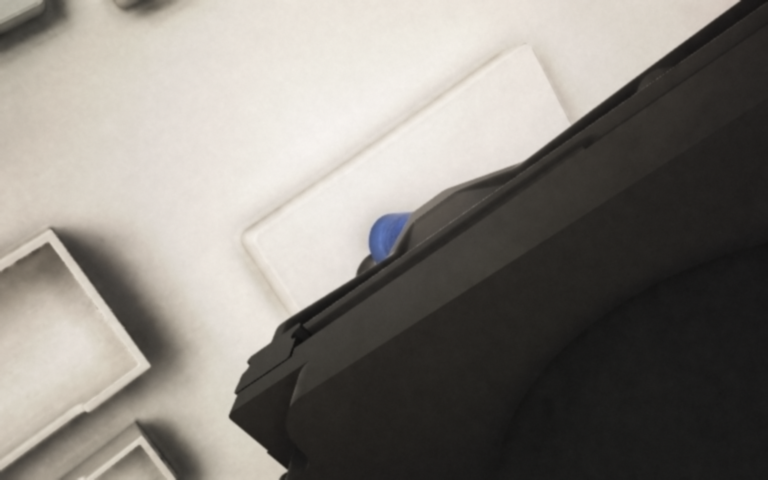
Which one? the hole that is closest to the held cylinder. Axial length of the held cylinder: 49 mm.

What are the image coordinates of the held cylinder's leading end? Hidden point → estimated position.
(392, 242)
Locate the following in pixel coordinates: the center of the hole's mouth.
(383, 280)
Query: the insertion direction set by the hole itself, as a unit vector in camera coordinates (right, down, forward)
[-0.43, -0.02, 0.90]
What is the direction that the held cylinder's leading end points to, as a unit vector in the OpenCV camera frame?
[-0.42, 0.01, 0.91]
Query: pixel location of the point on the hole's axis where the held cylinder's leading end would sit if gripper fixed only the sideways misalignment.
(386, 280)
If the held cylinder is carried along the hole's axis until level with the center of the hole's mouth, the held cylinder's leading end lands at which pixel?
(389, 242)
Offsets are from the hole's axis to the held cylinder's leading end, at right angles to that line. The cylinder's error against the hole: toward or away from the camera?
Away
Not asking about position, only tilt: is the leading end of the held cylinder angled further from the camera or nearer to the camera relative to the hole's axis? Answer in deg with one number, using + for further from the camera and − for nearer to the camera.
0
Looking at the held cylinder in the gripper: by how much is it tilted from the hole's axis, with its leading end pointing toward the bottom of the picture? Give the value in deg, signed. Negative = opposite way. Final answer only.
1
